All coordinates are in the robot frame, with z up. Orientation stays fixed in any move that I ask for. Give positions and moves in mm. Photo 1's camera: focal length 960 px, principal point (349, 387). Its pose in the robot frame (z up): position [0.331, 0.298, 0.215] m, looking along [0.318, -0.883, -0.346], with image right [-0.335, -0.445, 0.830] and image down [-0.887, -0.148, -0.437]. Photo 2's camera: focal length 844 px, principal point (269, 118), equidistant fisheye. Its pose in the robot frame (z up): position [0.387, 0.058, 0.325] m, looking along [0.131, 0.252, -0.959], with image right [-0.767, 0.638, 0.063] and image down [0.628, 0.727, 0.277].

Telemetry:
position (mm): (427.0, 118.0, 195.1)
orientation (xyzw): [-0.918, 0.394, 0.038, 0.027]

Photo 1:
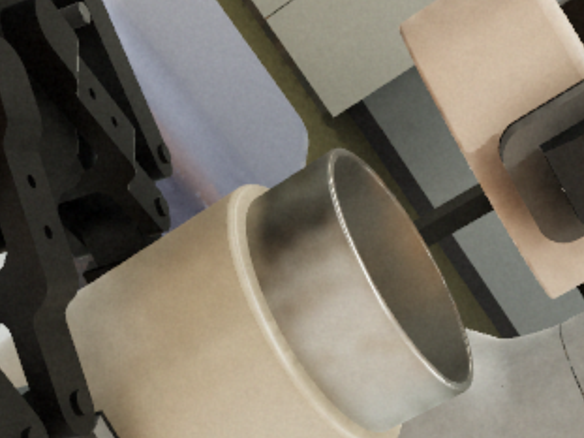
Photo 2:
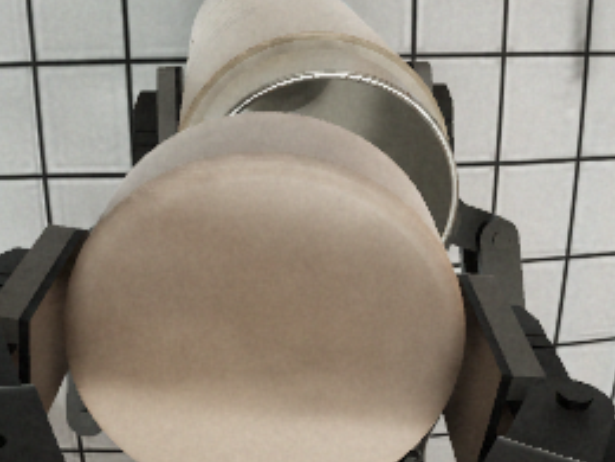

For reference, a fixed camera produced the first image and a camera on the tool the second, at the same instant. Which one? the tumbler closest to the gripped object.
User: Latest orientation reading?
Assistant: [-0.918, 0.394, 0.038, 0.027]
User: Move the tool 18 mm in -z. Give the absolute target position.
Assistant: (427.0, 118.0, 177.1)
